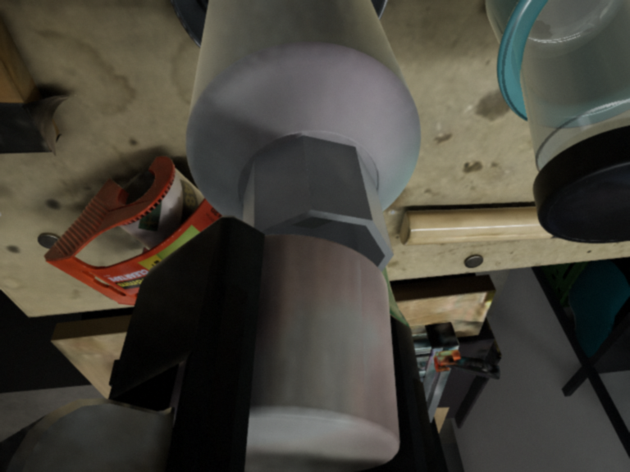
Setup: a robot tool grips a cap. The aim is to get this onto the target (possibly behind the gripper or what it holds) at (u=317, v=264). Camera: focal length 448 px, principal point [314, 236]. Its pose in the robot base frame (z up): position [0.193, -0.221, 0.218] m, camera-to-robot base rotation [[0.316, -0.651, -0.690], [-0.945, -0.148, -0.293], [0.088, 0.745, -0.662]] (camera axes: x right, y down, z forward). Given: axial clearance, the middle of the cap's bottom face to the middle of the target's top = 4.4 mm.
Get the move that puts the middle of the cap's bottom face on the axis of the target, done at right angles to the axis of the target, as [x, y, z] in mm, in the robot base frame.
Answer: [3.1, -3.9, 0.0]

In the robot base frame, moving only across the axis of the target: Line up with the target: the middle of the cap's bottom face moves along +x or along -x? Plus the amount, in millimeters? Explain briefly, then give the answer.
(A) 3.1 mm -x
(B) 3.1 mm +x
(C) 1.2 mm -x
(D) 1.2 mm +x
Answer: Move right ≈ 4.8 mm, along [0.35, -0.94, 0.00]
Move to the far side ≈ -1.5 mm, along [-0.94, -0.35, 0.00]
x: 4.8 × 0.35 + -1.5 × -0.94 = 3.1 mm
Answer: B

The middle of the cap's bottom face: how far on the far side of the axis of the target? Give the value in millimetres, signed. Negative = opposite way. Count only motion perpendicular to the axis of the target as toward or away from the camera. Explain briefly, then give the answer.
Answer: Leading end at [293, 292], target at [317, 264]
Gap along the axis ≈ 4.4 mm
Pushed straight on, it lands at [291, 271]
Its miss has a component of 5.2 px to the far side
Scale that way ≈ 3.42 px/mm
Offset = 5.2 / 3.42 = 1.5 mm
Answer: 1.5

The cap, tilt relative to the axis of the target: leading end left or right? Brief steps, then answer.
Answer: Leading end at [293, 292]
20 mm back along its center line: [284, 410]
If it were straight, that would be at [300, 407]
The difference has a component of 17.4 px left
At about 6.96 px/mm, that's 17.4 / 6.96 = 2.5 mm
Its back end leans asin(2.5 / 20) = 7° that way, so its leading end points right
Answer: right

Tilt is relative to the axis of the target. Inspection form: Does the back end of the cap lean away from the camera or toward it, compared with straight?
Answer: The back end leans 2° away from the camera.

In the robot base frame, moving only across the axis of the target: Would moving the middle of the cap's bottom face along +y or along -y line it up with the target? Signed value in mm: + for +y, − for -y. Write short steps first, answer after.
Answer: Move right ≈ 4.8 mm, along [0.35, -0.94, 0.00]
Move to the far side ≈ -1.5 mm, along [-0.94, -0.35, 0.00]
y: 4.8 × -0.94 + -1.5 × -0.35 = -4.0 mm
Answer: -4.0

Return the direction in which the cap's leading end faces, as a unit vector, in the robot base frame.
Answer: [0.08, -0.10, -0.99]
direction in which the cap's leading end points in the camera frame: [0.04, -0.78, 0.63]
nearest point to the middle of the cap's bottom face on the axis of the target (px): [320, 284]
